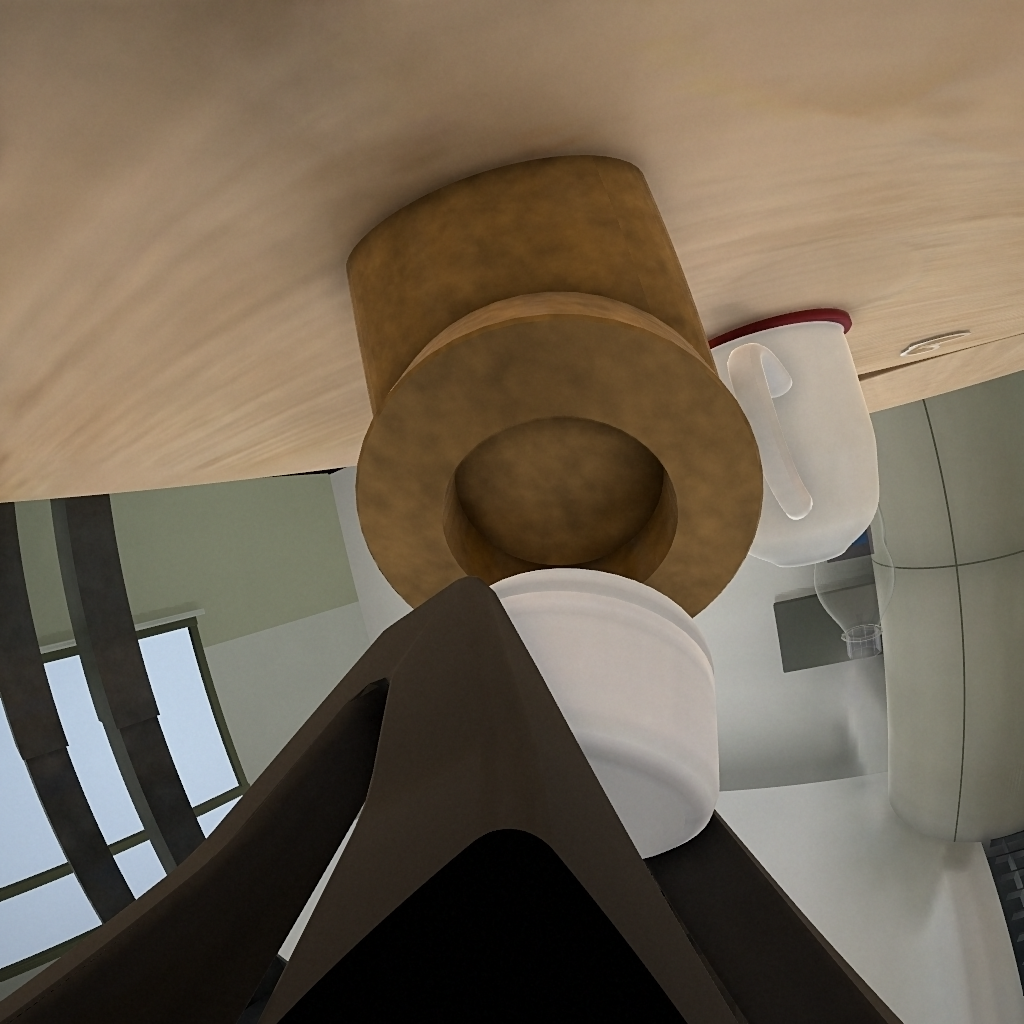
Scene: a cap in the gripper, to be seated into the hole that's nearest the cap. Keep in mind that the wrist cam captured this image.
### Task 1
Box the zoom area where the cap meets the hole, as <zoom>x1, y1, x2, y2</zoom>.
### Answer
<zoom>310, 330, 820, 840</zoom>
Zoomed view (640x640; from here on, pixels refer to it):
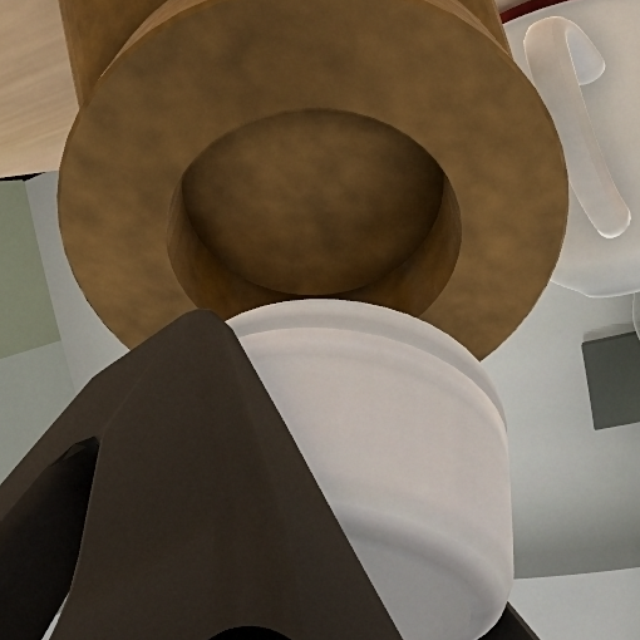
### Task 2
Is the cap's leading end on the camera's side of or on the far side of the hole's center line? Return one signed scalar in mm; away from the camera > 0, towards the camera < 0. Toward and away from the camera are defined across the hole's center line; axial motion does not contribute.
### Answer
6.0
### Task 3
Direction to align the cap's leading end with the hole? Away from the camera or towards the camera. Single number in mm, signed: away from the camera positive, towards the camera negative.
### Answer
-6.0
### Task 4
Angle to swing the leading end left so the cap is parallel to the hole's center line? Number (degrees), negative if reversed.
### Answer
9
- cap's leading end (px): (338, 411)
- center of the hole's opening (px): (313, 246)
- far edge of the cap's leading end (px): (338, 497)
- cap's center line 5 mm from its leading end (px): (332, 450)
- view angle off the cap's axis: 50°
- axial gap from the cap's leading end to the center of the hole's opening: 19.8 mm
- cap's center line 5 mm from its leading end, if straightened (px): (340, 451)
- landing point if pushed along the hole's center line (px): (333, 285)
